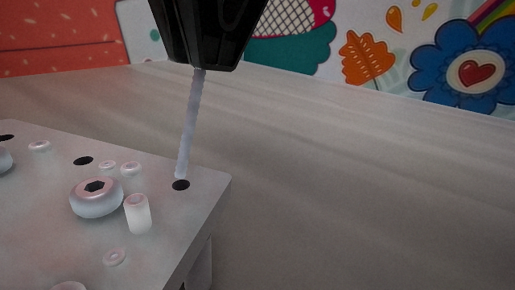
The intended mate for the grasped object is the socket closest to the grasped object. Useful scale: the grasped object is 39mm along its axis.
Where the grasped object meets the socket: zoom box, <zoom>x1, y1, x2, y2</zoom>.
<zoom>80, 40, 310, 270</zoom>
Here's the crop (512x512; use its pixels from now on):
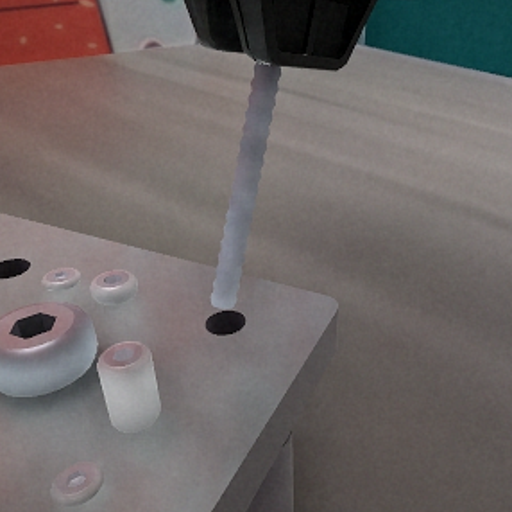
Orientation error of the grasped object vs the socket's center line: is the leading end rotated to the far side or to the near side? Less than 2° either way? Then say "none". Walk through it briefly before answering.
If it were straight, the grasped object would be seen about 53° from end-on
It's seen about 70° from end-on
Its top leans 70 - 53 = 17° to the far side, so its leading end points to the near side
Answer: near side
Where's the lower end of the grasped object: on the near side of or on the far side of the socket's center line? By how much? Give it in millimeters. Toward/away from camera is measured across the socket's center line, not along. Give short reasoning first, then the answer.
Leading end at [222, 304], socket at [225, 322]
Gap along the axis ≈ 8.3 mm
Pushed straight in, it lands at [226, 351]
Its miss has a component of 28.8 px to the near side
Scale that way ≈ 4.42 px/mm
Offset = 28.8 / 4.42 = 6.5 mm
Answer: near side, 6.5 mm
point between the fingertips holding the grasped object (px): [272, 41]
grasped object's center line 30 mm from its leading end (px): [265, 80]
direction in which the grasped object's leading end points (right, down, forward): [-0.23, 0.96, 0.15]
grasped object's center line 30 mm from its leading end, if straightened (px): [202, 78]
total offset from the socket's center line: 6.5 mm
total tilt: 22°
